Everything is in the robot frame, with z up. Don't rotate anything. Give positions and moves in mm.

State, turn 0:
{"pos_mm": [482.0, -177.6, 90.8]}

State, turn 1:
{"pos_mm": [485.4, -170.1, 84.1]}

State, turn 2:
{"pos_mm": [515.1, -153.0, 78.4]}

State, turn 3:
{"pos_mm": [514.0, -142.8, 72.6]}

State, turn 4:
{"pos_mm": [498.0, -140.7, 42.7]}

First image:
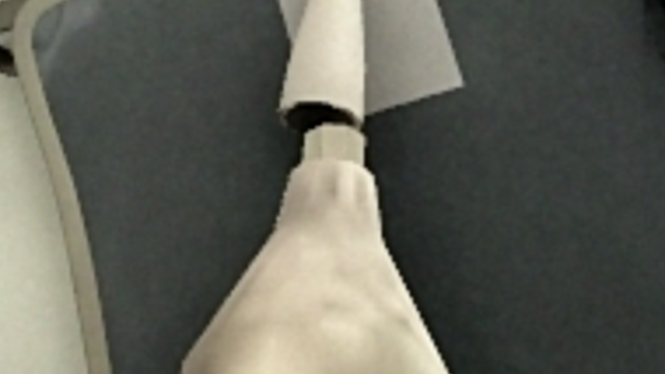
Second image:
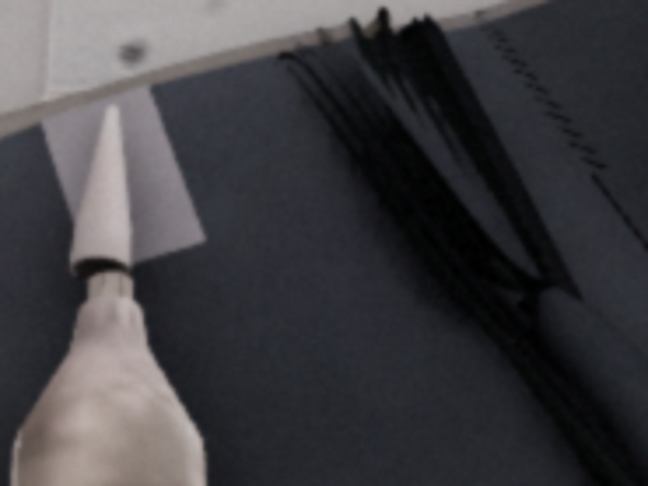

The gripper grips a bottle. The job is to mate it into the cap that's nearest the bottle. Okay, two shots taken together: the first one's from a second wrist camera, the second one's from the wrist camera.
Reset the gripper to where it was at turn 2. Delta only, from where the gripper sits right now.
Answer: [17.1, -12.3, 35.7]
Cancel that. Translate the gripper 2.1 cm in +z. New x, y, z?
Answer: [498.0, -140.7, 63.7]
